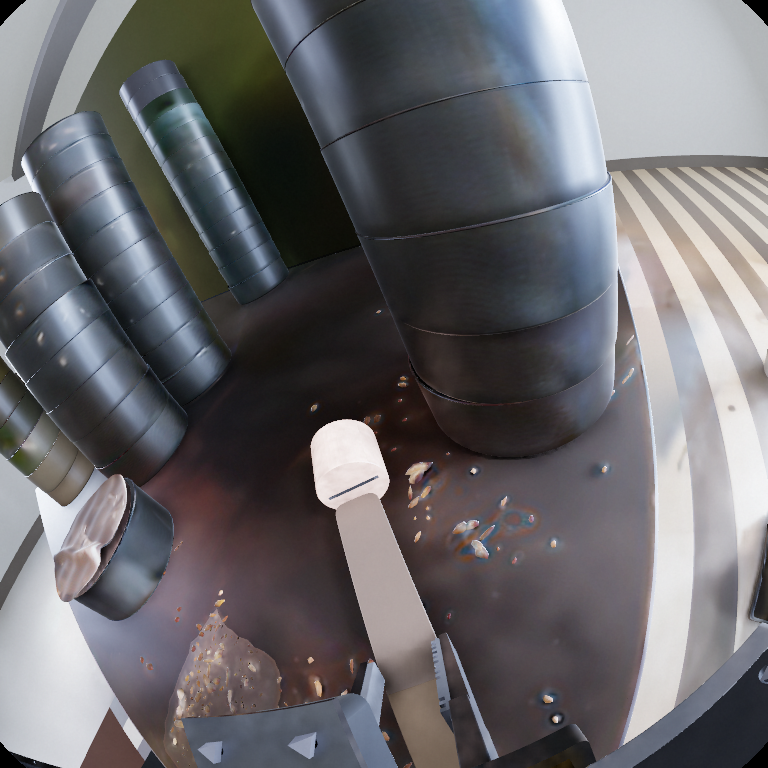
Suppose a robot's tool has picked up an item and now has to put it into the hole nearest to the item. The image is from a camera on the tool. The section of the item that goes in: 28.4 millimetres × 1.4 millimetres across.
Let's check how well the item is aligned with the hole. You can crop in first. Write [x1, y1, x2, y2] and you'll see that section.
[260, 430, 490, 660]
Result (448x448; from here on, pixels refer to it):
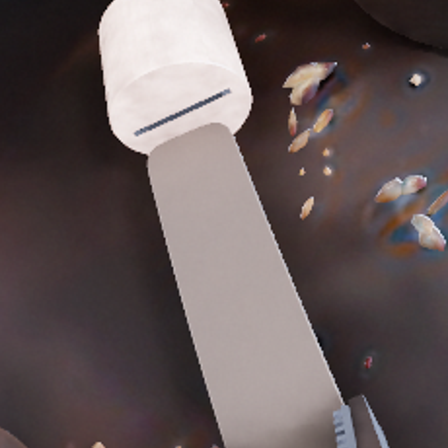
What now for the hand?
Swing the item's back end 3 degrees to the left, pivoting on its leading end. Turn it 6 degrees anticlockwise, as seen from its back end. Shift the item 1 mm to the right. Then slide it straight in.
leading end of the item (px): [184, 134]
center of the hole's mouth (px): [181, 113]
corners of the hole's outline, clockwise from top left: [140, 129], [221, 92], [223, 95], [143, 133]
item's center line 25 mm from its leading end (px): [204, 198]
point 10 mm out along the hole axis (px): [187, 136]
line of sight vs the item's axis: 51 degrees
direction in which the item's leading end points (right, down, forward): [-0.29, -0.52, 0.81]
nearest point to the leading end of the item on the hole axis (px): [186, 134]
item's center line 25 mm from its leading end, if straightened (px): [200, 199]
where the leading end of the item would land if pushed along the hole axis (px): [179, 112]
